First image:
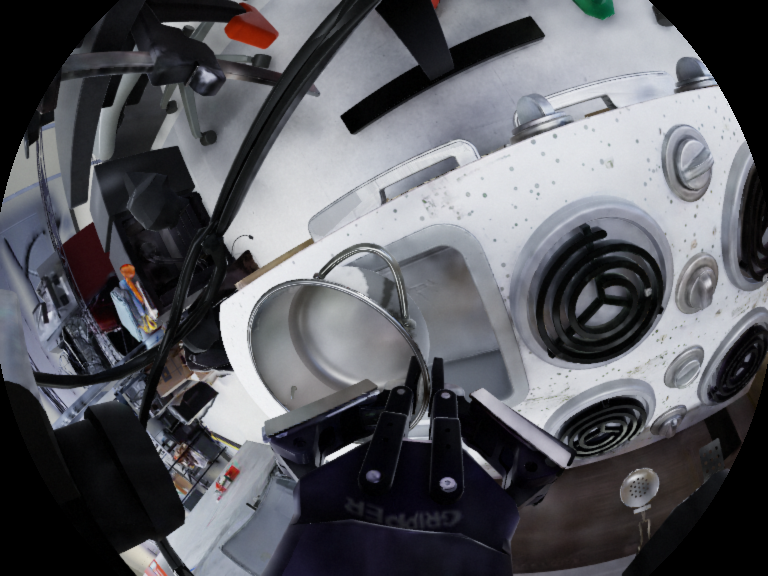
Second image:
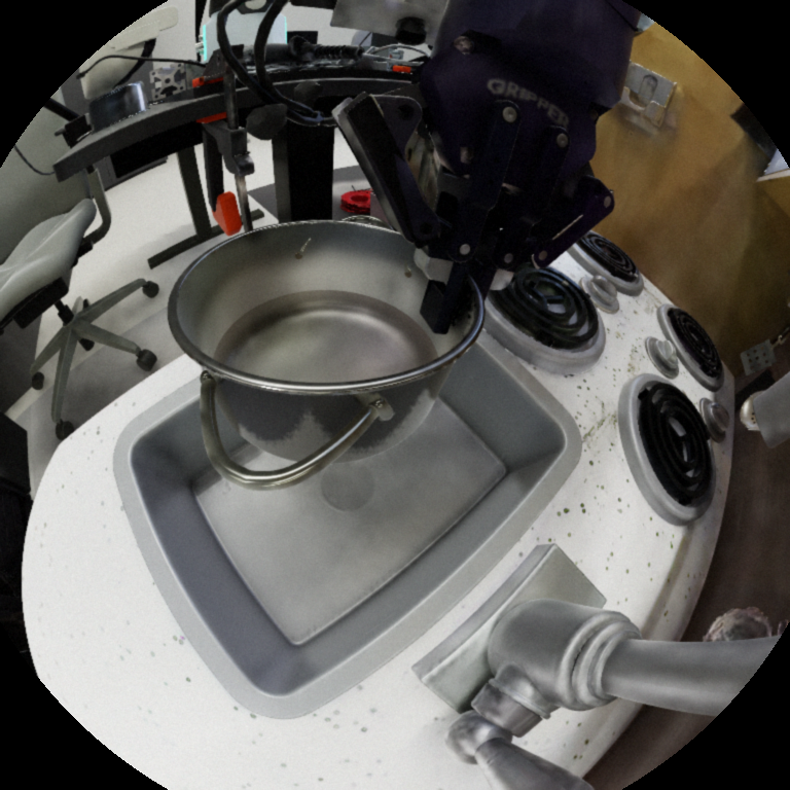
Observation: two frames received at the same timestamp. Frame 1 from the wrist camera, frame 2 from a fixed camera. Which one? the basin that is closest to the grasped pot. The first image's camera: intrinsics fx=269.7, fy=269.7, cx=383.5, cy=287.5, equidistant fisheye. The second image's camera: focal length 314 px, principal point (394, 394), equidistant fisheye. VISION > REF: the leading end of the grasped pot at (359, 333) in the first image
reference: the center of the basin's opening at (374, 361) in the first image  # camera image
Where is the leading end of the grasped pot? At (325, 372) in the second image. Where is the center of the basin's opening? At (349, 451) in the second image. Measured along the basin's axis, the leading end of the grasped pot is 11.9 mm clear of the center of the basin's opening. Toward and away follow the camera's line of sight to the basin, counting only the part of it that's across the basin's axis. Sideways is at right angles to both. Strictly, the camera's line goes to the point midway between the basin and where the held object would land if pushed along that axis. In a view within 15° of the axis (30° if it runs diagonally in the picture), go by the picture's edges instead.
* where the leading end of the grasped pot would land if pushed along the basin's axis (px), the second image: (326, 384)
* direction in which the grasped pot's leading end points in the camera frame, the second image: [-0.16, 0.64, 0.75]
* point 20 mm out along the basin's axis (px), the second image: (348, 436)
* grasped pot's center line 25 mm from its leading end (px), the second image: (325, 336)
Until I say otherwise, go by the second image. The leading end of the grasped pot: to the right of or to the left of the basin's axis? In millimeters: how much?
9 mm left
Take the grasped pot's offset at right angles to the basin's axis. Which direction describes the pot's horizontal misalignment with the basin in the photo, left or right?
Left
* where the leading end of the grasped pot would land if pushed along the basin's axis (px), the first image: (364, 325)
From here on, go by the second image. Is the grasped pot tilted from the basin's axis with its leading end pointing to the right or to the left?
left
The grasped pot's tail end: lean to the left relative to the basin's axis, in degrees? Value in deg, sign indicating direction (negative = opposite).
-3
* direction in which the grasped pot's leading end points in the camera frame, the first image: [0.26, -0.33, 0.91]
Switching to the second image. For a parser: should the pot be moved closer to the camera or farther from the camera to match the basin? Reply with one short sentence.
It should be moved closer to the camera.
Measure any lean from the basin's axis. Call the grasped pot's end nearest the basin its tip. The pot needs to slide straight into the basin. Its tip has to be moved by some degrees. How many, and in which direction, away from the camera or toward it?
9 degrees, away from the camera.
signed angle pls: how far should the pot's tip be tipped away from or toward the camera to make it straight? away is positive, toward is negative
+9°
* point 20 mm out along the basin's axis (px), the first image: (366, 376)
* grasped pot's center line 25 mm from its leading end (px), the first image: (347, 349)
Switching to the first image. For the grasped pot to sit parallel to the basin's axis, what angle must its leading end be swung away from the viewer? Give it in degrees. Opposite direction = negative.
-9
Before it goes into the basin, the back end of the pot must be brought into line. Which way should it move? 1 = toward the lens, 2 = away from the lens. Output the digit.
2
